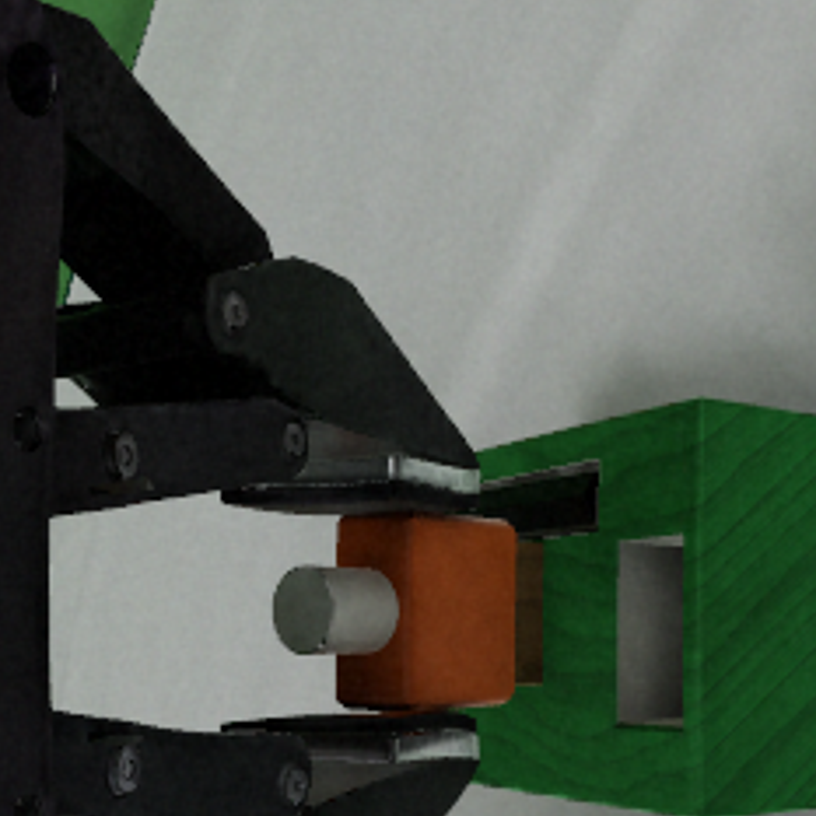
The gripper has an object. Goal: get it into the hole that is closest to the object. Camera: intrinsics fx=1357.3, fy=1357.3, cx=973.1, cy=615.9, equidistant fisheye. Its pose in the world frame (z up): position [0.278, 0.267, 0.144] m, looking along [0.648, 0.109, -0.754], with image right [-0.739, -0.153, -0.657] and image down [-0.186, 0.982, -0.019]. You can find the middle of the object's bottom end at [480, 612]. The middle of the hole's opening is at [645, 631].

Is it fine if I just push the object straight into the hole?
Not yet. Swing the object's tail end 27° away from the camera, pivoting on its leading end. Move the object 2.2 mm down in the image and 8.0 mm towards the camera. Then push it straight in.
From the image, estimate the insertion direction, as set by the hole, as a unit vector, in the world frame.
[0.00, 0.00, -1.00]
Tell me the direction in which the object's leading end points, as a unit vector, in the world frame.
[0.45, 0.07, -0.89]
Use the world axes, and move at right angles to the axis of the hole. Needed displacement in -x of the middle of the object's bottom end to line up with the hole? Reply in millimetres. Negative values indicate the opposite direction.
+8.3
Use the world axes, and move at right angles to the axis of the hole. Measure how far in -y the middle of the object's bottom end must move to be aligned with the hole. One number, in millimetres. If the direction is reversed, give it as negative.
-0.7
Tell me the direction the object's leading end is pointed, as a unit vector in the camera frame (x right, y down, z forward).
[0.24, 0.00, 0.97]
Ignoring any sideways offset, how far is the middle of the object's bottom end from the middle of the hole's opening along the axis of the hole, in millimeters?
21.9 mm
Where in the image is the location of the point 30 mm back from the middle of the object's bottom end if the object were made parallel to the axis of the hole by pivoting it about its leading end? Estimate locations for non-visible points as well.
[271, 607]
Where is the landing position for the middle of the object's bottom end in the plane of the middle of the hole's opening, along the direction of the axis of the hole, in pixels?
[613, 615]
